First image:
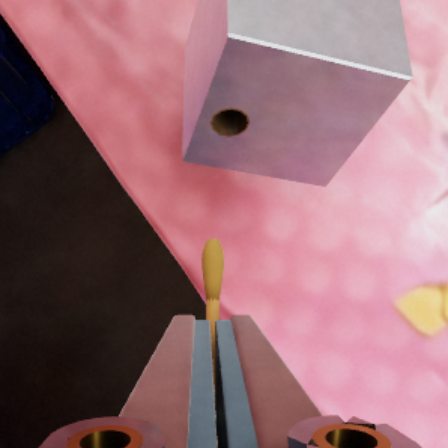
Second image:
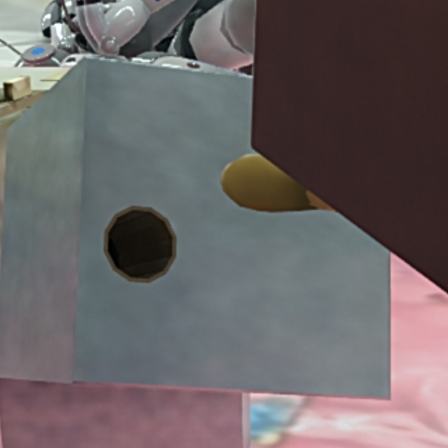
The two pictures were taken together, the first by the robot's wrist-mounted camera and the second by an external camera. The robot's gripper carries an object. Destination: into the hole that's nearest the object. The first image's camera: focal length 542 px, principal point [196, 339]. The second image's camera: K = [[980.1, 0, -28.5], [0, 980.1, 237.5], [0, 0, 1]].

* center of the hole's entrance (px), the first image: [230, 122]
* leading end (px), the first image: [212, 238]
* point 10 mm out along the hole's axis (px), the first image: [230, 156]
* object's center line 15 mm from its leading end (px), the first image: [212, 307]
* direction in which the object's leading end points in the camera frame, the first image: [0.00, -0.99, 0.11]
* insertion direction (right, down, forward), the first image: [0.01, -0.94, 0.35]
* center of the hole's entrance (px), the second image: [140, 244]
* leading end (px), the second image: [231, 178]
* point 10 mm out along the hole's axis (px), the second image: [173, 234]
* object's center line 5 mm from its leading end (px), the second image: [262, 182]
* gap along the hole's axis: 34 mm
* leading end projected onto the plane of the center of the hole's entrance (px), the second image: [103, 228]
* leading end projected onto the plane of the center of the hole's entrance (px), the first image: [212, 114]
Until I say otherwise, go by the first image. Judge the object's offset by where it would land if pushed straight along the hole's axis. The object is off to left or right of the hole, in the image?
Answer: Left
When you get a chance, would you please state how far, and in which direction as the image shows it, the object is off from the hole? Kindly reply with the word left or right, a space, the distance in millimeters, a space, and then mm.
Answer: left 4 mm
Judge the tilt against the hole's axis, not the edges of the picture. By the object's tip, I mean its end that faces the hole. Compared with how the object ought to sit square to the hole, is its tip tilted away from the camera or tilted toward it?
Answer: Toward it
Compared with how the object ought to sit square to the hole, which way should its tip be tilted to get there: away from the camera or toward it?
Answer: Away from the camera
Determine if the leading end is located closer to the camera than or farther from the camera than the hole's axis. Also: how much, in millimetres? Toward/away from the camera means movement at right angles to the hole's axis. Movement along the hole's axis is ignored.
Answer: 3 mm closer
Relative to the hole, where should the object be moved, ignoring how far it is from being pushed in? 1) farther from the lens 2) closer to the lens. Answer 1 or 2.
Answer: 1
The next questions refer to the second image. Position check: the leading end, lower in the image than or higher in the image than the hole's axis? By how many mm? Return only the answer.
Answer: 3 mm higher
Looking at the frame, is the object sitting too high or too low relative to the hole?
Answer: Too high
